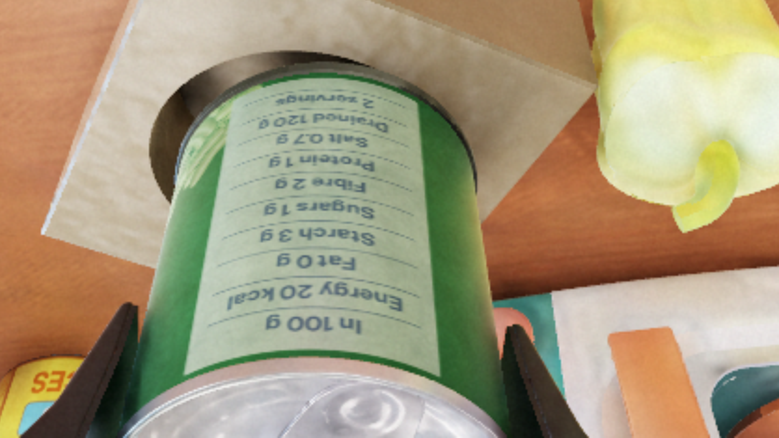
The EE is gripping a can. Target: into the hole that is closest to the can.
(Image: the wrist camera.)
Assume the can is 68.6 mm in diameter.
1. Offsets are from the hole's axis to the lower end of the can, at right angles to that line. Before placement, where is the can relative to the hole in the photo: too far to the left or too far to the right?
It's too far to the right.

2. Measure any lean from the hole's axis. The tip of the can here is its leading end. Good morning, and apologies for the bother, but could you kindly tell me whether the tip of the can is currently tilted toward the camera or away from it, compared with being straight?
Away
